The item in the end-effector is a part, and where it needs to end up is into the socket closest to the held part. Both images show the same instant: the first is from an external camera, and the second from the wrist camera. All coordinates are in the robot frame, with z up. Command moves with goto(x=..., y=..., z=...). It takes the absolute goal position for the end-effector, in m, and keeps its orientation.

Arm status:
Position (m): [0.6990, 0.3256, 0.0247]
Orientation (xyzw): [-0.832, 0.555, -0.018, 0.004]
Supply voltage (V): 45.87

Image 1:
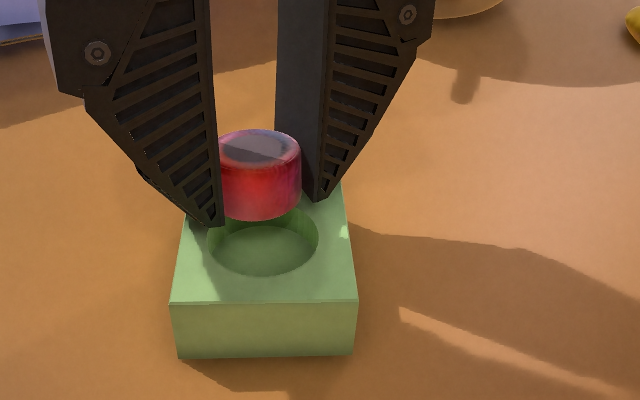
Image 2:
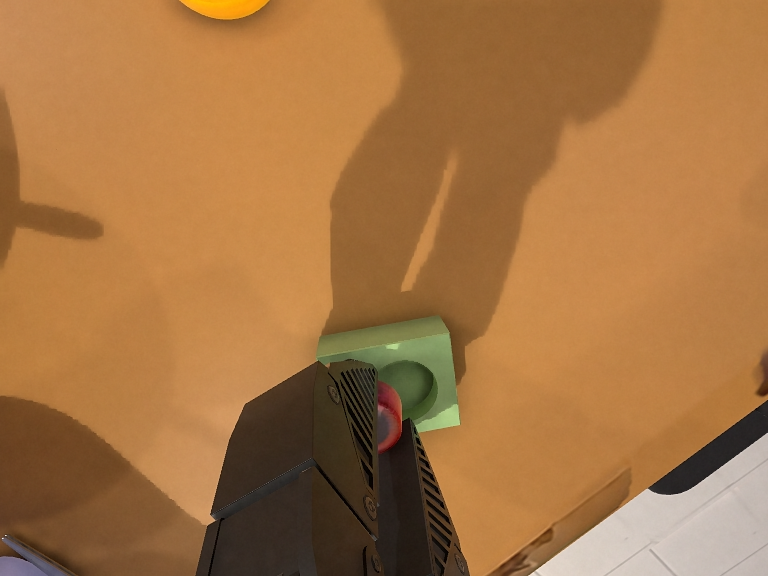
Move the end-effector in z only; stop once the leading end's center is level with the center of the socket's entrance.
goto(x=0.6990, y=0.3256, z=0.0234)
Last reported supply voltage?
45.87 V
